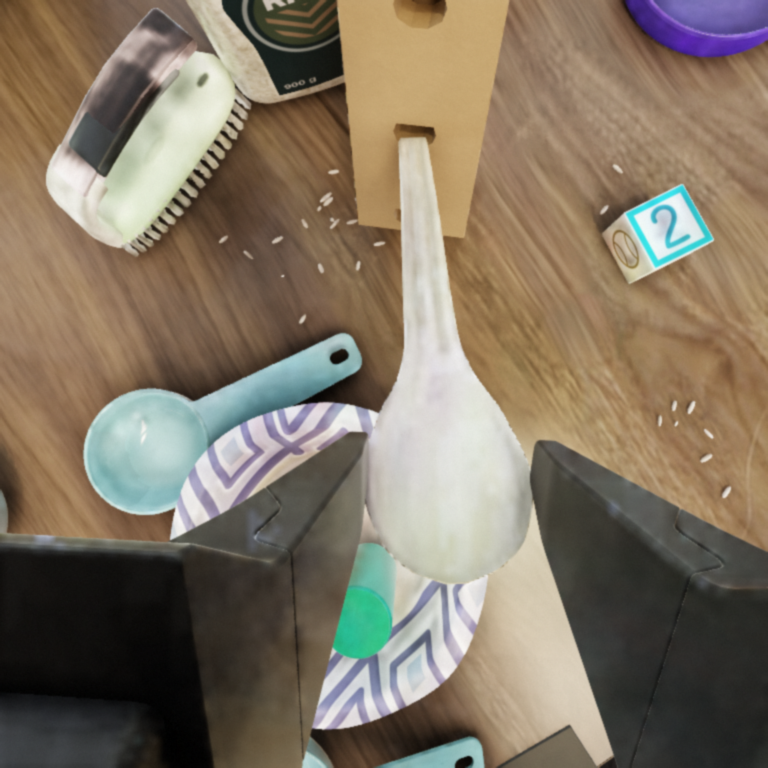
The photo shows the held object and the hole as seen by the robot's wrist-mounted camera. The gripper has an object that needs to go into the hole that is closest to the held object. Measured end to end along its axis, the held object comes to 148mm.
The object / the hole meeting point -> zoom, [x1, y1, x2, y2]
[350, 100, 480, 230]
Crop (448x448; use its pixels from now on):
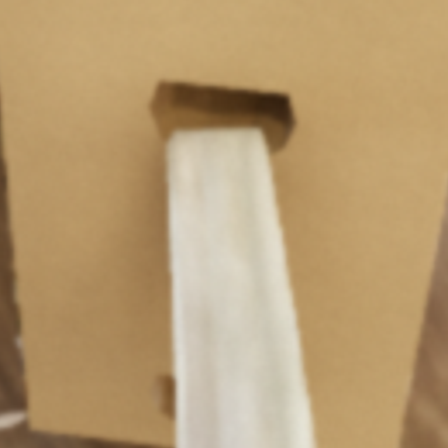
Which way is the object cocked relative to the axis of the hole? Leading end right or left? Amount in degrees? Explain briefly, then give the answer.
Leading end at [216, 144]
30 mm back along its center line: [235, 336]
If it were straight, that would be at [168, 366]
The difference has a component of 59.3 px right
At about 10.53 px/mm, that's 59.3 / 10.53 = 5.6 mm
Its back end leans asin(5.6 / 30) = 11° that way, so its leading end points left
So: left, 11°
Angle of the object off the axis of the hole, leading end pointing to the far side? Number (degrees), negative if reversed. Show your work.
Leading end at [216, 144]
30 mm back along its center line: [235, 336]
If it were straight, that would be at [168, 366]
The difference has a component of 36.4 px to the near side
At about 7.7 px/mm, that's 36.4 / 7.7 = 4.7 mm
Its back end leans asin(4.7 / 30) = 9° that way, so its leading end points to the far side
So: 9
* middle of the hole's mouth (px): [221, 125]
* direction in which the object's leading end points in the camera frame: [-0.03, -0.85, 0.52]
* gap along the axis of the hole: 2.9 mm
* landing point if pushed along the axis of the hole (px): [220, 124]
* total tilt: 14°
